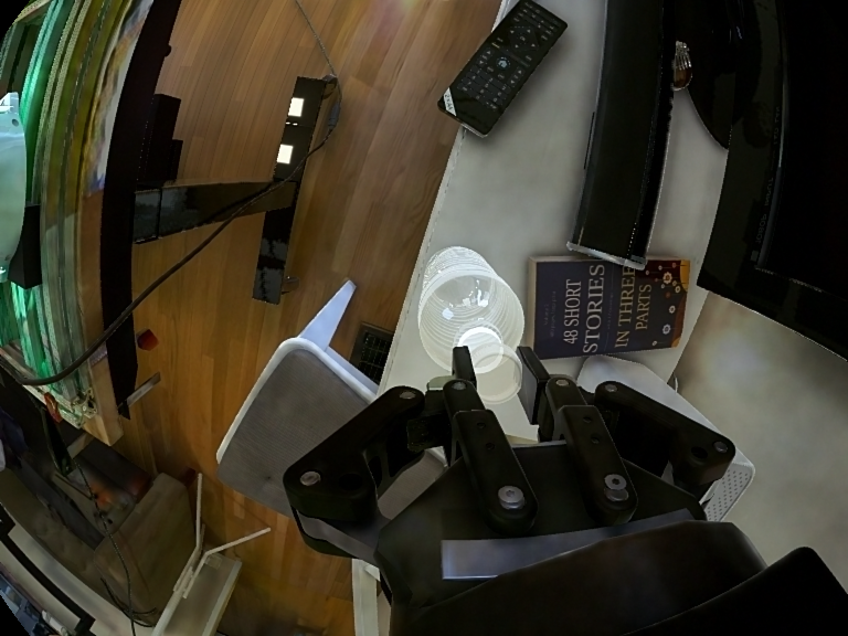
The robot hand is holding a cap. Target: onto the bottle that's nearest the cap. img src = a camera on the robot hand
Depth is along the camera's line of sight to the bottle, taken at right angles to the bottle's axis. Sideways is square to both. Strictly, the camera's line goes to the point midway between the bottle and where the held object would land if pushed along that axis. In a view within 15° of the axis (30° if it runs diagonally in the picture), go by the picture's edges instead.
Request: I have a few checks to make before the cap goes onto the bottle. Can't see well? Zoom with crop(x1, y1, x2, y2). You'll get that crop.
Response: crop(440, 300, 570, 430)
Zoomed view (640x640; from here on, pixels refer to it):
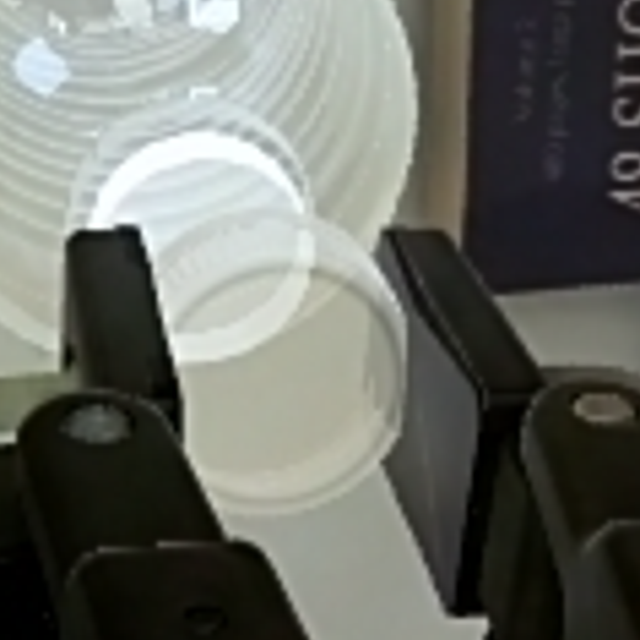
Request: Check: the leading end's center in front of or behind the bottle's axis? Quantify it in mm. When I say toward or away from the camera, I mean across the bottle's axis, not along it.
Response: 8.6 mm behind
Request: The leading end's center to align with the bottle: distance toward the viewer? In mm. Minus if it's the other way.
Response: 8.6
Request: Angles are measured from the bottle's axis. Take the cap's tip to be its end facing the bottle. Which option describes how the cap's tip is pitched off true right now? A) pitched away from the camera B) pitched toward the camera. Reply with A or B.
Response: A
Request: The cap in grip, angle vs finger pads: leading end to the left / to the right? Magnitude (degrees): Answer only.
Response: 0 degrees
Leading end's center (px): [256, 345]
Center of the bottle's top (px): [204, 262]
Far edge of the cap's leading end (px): [295, 466]
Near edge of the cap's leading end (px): [215, 215]
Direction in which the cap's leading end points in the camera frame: [0.01, -0.21, 0.98]
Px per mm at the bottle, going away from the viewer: 9.3
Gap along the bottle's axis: 3.4 mm
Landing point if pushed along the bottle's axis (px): [251, 329]
